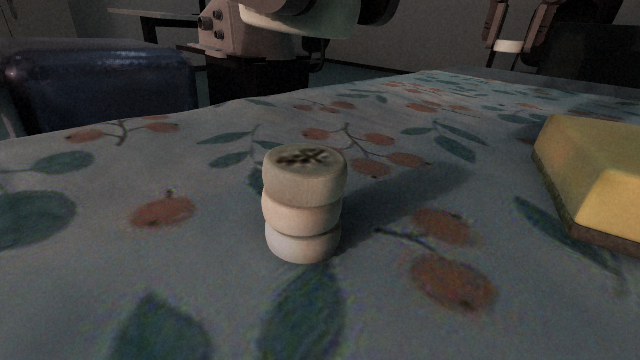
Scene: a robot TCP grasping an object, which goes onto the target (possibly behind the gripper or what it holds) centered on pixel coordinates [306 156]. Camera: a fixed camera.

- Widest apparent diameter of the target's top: 83 px
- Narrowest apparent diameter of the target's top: 34 px
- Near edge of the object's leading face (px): (295, 35)
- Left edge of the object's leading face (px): (241, 21)

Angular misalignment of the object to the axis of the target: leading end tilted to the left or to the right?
Left

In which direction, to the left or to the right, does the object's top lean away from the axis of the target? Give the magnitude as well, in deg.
Right, 3°
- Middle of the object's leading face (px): (297, 30)

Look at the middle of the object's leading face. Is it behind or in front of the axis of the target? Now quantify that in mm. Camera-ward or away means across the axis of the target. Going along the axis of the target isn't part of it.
In front, 6 mm

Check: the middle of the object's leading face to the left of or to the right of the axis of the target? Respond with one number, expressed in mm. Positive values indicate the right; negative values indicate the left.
-4
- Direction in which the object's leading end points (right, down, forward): [-0.14, 0.85, 0.51]

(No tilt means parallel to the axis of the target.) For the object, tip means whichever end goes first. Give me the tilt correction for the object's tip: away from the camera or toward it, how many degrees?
Toward the camera, 3°
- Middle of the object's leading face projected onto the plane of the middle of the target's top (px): (292, 164)
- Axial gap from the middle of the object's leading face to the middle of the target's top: 32 mm
